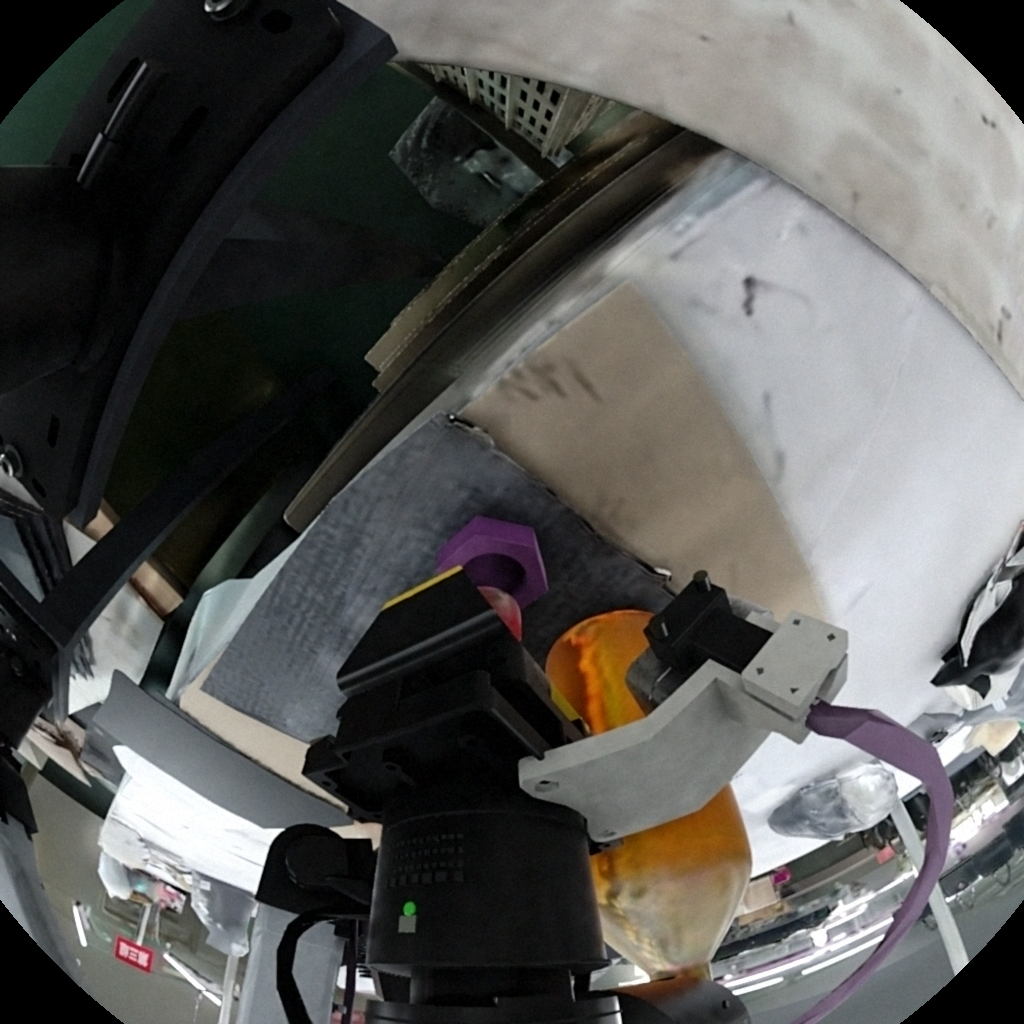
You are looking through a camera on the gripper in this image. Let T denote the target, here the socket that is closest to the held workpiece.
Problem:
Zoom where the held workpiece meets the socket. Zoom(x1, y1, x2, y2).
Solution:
zoom(430, 540, 560, 670)
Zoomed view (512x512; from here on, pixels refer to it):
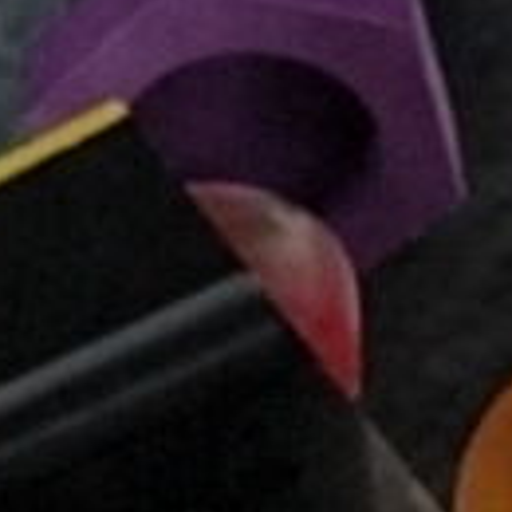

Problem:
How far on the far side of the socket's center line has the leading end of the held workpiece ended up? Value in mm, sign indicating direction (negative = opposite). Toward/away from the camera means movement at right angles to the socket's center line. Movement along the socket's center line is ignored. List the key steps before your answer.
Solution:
Leading end at (214,292), socket at (248,160)
Gap along the axis ≈ 24.7 mm
Pushed straight in, it lands at (218,156)
Its miss has a component of 3.4 px toward the camera
Scale that way ≈ 6.09 px/mm
Offset = 3.4 / 6.09 = 0.6 mm
Answer: -0.6

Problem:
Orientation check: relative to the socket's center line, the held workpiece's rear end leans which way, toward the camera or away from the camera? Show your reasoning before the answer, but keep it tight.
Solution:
If it were straight, the held workpiece would be seen about 44° from end-on
It's seen about 38° from end-on
Its rear end leans 44 - 38 = 6° toward the camera, so its leading end points away from the camera
Answer: toward
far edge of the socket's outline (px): (245,259)
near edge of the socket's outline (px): (251,51)
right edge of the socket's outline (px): (383,162)
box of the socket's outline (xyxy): [114, 52, 383, 258]
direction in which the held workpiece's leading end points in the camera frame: [-0.03, -0.42, 0.91]
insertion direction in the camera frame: [-0.03, -0.51, 0.86]
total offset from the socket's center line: 3.8 mm
